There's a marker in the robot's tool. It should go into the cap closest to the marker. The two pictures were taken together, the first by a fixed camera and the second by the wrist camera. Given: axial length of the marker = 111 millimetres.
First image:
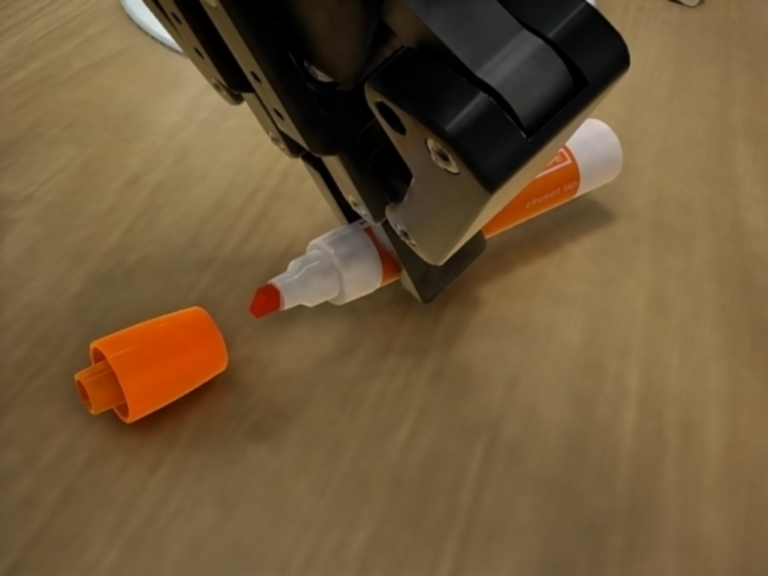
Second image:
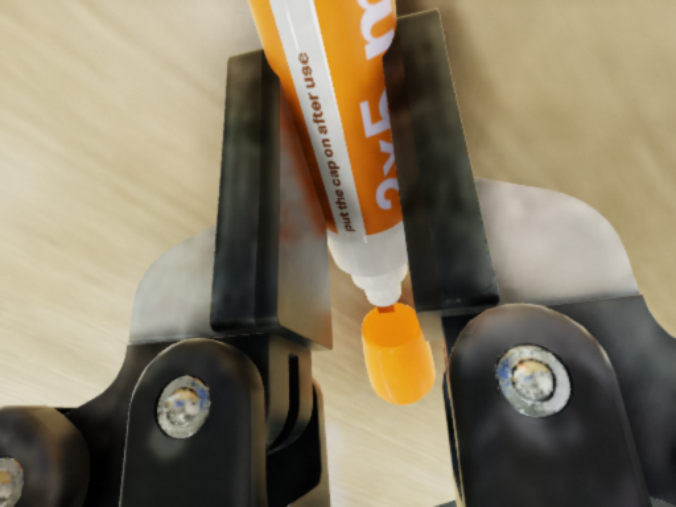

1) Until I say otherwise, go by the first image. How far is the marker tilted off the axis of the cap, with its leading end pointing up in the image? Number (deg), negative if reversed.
-0.4
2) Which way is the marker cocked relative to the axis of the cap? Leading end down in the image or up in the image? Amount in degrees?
0.4° down
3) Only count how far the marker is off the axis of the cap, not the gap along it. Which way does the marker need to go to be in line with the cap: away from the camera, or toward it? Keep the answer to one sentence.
It needs to go away from the camera.
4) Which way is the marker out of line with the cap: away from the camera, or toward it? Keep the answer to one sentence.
It is out of line toward the camera.
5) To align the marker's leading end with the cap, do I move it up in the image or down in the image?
Down
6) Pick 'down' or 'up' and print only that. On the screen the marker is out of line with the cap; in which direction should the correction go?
down
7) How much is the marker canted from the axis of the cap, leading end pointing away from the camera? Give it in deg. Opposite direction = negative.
0.7
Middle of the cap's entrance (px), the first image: [210, 338]
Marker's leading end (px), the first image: [252, 309]
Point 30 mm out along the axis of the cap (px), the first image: [324, 286]
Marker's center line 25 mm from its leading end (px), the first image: [345, 267]
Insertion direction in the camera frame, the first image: [-0.79, 0.37, -0.49]
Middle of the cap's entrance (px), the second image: [391, 325]
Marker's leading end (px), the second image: [387, 307]
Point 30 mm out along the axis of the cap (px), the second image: [371, 233]
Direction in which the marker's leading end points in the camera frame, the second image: [0.21, 0.72, 0.66]
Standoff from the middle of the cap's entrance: 10.6 mm
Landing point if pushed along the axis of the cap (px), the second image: [393, 335]
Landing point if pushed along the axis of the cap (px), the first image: [209, 328]
